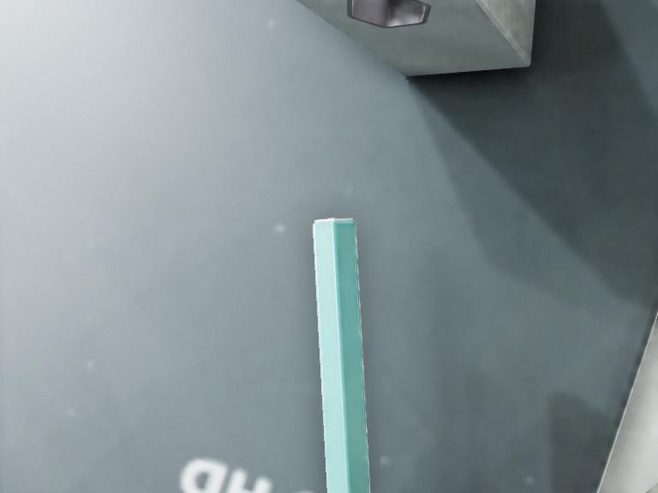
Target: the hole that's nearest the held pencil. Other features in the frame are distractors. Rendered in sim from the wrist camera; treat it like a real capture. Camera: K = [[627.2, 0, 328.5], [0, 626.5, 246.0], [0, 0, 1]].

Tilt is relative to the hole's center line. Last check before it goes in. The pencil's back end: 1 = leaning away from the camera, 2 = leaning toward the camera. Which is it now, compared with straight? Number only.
1

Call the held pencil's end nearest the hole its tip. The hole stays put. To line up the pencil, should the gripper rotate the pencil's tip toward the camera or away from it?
Rotate the tip 2° away from the camera.

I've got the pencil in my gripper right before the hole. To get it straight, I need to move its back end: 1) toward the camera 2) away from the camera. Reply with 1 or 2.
1

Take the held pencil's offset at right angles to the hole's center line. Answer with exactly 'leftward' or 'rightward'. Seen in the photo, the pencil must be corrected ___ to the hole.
rightward

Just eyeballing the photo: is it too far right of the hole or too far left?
It's too far left.

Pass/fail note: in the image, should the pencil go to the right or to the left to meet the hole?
To the right

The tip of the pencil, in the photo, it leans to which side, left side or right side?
left

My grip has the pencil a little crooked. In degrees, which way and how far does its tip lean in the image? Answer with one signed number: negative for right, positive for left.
8°

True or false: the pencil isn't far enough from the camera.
False

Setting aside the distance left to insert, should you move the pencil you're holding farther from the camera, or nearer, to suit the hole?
Nearer

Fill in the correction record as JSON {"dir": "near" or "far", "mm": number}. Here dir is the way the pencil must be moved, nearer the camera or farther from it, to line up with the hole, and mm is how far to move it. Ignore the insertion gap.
{"dir": "near", "mm": 2}
